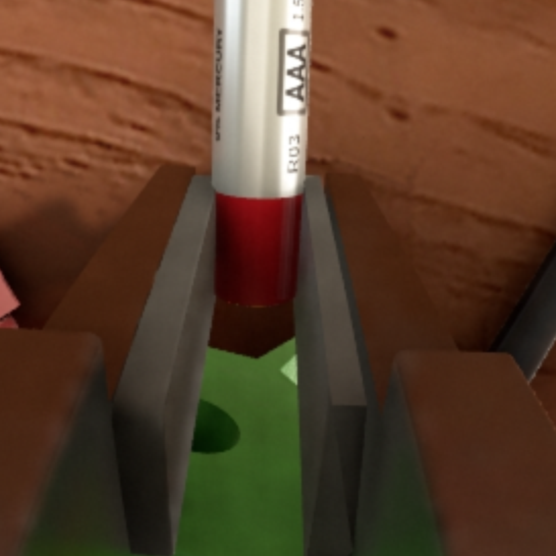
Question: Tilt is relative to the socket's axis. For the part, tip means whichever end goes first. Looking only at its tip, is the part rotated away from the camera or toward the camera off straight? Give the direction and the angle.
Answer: Away from the camera, 5°
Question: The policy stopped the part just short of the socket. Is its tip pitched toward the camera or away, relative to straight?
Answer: Its tip is pitched away from the camera.
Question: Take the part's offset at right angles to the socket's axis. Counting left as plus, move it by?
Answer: 2.8 mm
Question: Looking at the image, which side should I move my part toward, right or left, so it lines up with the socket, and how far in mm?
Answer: Left, 2.8 mm
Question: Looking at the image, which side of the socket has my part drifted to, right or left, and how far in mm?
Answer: Right, 2.8 mm
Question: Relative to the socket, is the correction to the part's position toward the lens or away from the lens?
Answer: Toward the lens
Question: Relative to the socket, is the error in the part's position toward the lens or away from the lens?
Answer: Away from the lens
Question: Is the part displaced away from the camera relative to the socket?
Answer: Yes
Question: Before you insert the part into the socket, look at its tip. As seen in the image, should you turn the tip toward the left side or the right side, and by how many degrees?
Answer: The left side, 15 degrees
